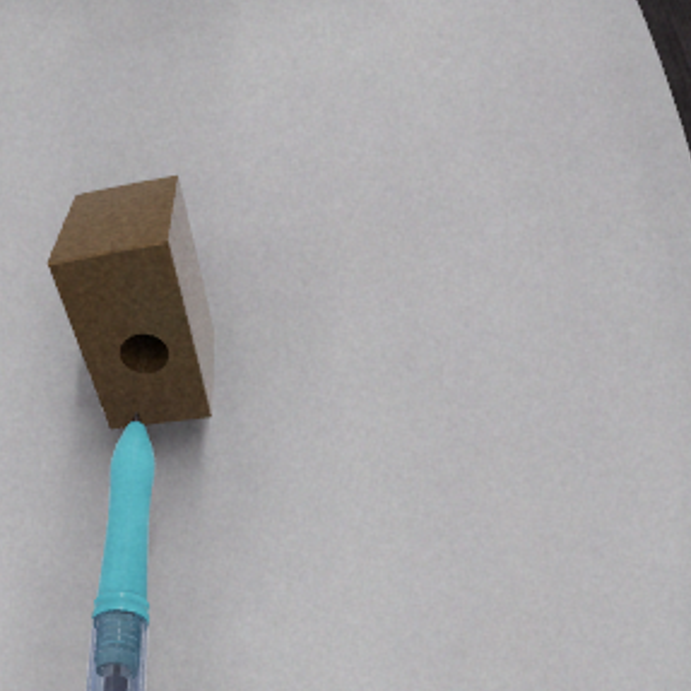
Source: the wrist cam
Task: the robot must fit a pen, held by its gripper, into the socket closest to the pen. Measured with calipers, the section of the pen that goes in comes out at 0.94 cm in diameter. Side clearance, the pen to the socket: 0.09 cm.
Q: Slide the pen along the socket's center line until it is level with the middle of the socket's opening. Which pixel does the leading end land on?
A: (141, 386)
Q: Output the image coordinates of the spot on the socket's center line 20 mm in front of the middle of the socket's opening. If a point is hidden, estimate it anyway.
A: (135, 411)
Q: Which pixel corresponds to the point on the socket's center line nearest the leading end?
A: (140, 379)
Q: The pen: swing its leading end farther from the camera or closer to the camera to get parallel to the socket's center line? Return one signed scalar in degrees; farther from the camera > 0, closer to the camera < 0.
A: +1
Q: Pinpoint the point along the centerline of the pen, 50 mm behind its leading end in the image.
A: (121, 600)
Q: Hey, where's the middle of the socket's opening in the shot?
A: (144, 354)
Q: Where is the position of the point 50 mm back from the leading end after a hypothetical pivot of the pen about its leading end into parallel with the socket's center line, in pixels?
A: (111, 595)
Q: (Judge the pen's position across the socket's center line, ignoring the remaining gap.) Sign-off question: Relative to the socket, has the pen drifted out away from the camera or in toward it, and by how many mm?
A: Out away from the camera, 9.7 mm
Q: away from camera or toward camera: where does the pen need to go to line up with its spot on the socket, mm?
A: toward camera, 9.7 mm
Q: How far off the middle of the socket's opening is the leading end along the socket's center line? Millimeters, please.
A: 9.5 mm
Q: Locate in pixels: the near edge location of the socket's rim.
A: (147, 334)
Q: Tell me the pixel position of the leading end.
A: (137, 412)
